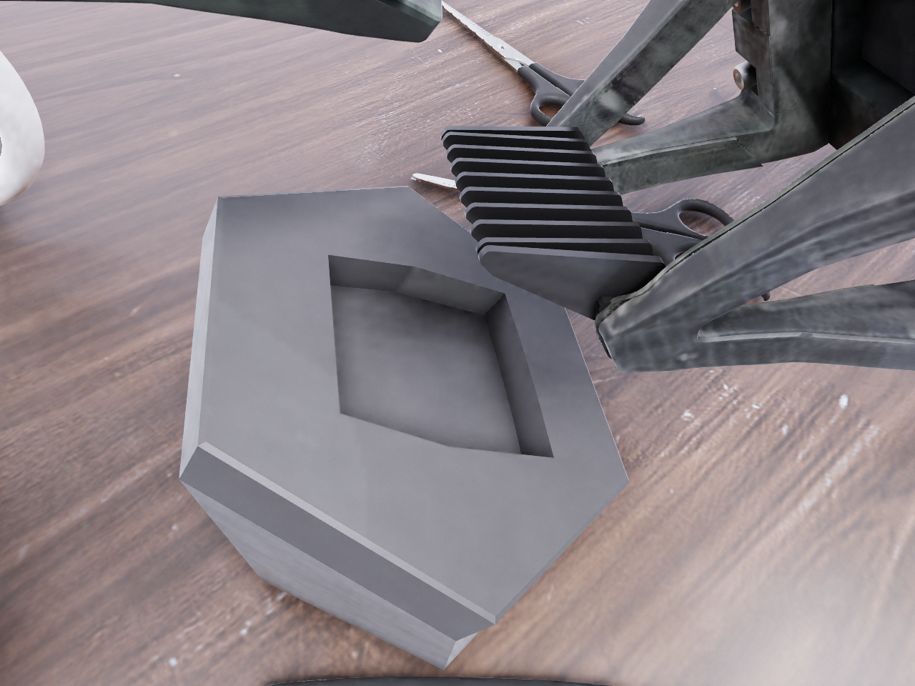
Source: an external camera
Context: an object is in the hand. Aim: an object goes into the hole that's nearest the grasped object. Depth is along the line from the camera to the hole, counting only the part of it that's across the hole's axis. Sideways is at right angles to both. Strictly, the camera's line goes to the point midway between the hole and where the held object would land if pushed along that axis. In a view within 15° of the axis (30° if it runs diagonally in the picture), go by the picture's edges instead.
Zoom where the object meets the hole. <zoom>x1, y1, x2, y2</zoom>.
<zoom>190, 40, 730, 580</zoom>
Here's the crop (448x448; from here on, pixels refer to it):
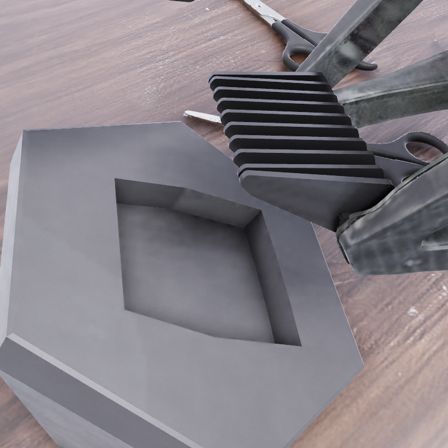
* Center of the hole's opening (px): (208, 256)
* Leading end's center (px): (297, 174)
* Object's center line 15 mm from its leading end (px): (339, 131)
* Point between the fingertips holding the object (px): (317, 174)
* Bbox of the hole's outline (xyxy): [113, 166, 303, 346]
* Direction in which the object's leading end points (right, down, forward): [-0.60, 0.60, 0.53]
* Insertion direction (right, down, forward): [-0.54, 0.56, 0.63]
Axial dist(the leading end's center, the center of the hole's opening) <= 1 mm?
No
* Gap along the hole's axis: 37 mm
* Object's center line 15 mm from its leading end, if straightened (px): (337, 132)
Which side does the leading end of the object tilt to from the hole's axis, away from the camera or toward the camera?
Toward
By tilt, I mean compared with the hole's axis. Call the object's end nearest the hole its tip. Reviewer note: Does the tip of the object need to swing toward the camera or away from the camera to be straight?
The tip needs to swing 7.3° away from the camera.
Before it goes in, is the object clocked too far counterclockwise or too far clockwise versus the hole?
clockwise
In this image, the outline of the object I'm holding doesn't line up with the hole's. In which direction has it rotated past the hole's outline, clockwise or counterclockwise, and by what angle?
Clockwise, 3.2°.
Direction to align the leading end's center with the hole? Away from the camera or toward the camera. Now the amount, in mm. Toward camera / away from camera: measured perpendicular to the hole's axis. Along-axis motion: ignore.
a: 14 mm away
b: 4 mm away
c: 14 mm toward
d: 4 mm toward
d
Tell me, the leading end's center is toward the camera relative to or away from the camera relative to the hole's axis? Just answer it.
Away
